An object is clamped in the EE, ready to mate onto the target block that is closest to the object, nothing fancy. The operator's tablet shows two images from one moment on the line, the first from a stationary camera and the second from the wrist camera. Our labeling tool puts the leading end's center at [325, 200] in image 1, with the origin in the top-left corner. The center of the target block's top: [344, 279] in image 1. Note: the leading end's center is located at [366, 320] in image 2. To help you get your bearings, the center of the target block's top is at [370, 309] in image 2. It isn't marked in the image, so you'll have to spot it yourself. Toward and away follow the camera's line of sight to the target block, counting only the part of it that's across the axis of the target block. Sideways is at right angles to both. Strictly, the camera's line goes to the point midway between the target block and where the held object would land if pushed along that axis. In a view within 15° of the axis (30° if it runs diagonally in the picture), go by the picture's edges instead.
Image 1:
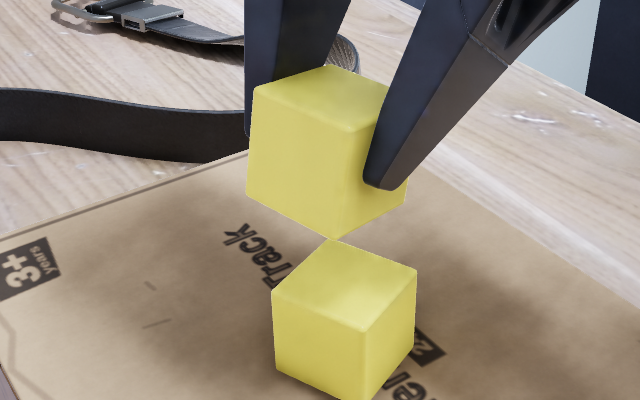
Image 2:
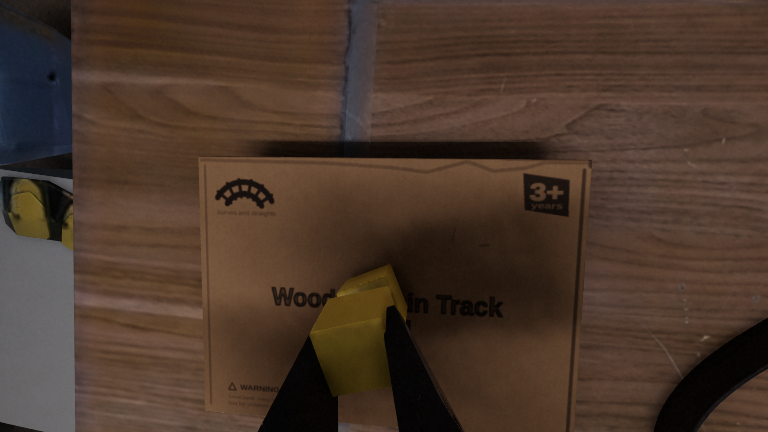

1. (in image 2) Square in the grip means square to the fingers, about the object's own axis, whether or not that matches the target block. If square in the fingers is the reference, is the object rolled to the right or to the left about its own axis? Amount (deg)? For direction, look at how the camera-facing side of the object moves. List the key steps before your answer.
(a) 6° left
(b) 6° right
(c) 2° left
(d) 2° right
Across its leading end, its midline runs from [337, 326] to [397, 314]
Square in the fingers, that would run from [338, 329] to [396, 311]
So it's rolled about 6° to the right
Final answer: b

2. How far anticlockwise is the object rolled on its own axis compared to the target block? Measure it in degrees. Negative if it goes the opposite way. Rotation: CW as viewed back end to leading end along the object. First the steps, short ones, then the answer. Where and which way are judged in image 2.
Across its leading end, its midline runs from [337, 326] to [397, 314]
Matched to the target block, that would run from [338, 329] to [396, 310]
So it's rolled about 7° clockwise
Final answer: -7

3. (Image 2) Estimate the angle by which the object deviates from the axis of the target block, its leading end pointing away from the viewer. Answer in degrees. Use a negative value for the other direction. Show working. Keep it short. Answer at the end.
If it were straight, the object would be seen about 23° from end-on
It's seen about 31° from end-on
Its back end leans 31 - 23 = 8° away from the viewer, so its leading end points toward the viewer
Final answer: -8

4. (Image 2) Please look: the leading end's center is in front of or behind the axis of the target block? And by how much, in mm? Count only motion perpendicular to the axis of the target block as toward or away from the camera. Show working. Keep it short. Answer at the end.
Image 2: leading end at [366, 320], target block at [370, 309]
Image 1: leading end at [325, 200], target block at [344, 279]
Let g be the gap along the axis, d the offset away from image 2's camera, and s the offset to the right in image 2
s ≈ 0.3 mm
In image 2 it looks 4.2 mm out along the axis: 0.36 g + 0.93 d = 4.2
In image 1 it looks 17.2 mm out along the axis: 0.78 g + 0.16 d + 0.61 s = 17.2
Solving: g = 22.7 mm, d = -4.3 mm
Final answer: 4.3 mm in front
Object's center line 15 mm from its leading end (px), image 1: [333, 138]
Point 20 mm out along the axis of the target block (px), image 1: [344, 208]
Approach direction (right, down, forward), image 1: [0.02, 0.83, 0.55]
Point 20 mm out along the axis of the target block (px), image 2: [363, 326]
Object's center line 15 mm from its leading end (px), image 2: [360, 342]
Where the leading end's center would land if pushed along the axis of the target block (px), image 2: [374, 301]
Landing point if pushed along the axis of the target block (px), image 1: [327, 281]

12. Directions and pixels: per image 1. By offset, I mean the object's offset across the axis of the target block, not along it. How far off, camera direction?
0.8 mm too close to the camera.

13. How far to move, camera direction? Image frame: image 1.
0.8 mm away from the camera.

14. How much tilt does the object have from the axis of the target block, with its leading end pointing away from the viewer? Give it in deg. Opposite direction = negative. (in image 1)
-5

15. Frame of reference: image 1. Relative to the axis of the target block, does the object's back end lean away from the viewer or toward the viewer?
Away
